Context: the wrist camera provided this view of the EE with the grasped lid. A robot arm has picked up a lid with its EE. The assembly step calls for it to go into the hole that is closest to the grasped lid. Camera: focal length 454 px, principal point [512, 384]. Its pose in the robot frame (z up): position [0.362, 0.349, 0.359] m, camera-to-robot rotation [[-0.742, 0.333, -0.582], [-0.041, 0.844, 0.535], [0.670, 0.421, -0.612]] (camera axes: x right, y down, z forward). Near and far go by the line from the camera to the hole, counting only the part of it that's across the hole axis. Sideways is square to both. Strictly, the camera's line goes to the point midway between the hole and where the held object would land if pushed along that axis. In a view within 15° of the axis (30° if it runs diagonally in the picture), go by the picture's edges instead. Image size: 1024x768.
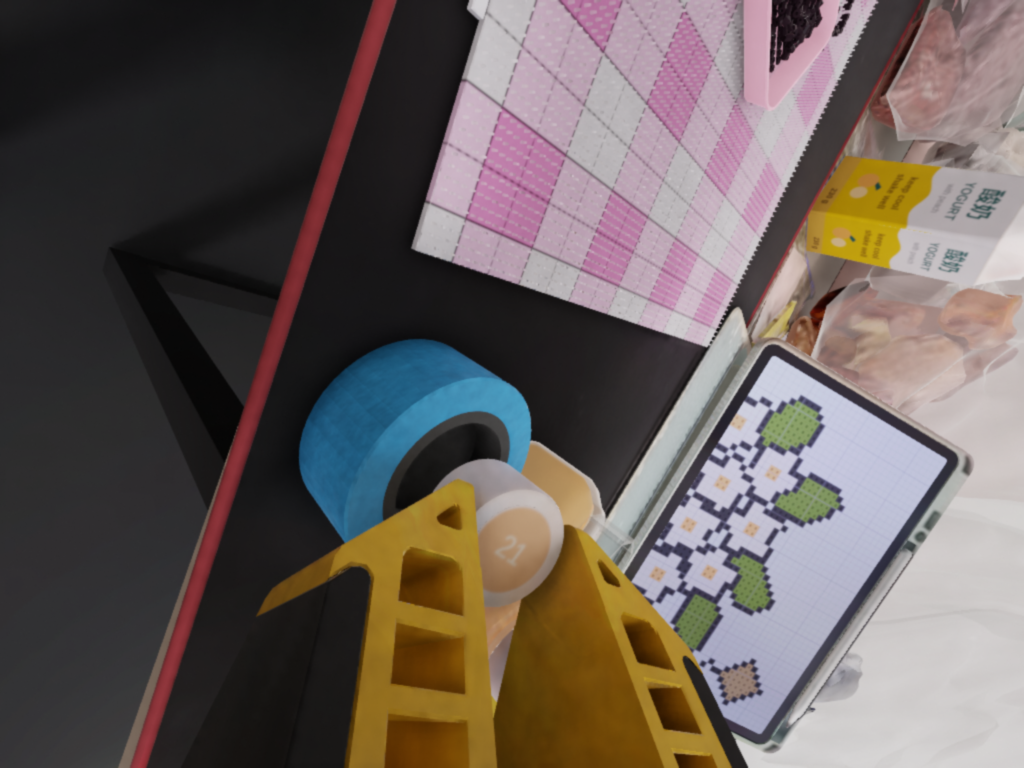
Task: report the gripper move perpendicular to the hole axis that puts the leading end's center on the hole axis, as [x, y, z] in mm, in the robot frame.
[-0.1, -3.0, 0.0]
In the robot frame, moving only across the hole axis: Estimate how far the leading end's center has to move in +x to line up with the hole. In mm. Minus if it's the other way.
-0.1
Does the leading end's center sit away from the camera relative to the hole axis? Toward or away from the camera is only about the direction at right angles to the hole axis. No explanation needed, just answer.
yes
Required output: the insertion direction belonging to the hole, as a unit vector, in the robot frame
[0.00, 0.00, -1.00]
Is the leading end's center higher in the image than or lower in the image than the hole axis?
lower
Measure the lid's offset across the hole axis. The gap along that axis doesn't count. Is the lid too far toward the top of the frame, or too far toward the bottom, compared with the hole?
Too far toward the bottom
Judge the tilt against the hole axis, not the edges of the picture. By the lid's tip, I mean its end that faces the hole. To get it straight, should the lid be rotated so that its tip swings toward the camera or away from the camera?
Toward the camera
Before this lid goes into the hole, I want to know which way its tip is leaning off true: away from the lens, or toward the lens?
Away from the lens
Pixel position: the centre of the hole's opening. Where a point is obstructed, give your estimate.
[452, 479]
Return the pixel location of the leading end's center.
[477, 511]
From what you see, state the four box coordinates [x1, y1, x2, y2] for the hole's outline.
[395, 423, 500, 533]
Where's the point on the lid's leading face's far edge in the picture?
[508, 541]
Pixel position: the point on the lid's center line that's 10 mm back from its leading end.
[494, 530]
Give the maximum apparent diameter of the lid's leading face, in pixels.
115
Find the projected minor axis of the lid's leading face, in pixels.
91
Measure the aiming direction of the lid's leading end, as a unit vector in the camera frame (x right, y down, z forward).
[-0.47, -0.20, 0.86]
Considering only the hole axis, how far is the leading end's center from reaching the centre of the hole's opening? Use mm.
10.6 mm
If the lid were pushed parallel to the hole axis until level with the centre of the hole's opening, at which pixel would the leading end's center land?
[452, 488]
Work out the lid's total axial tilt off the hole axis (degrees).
22
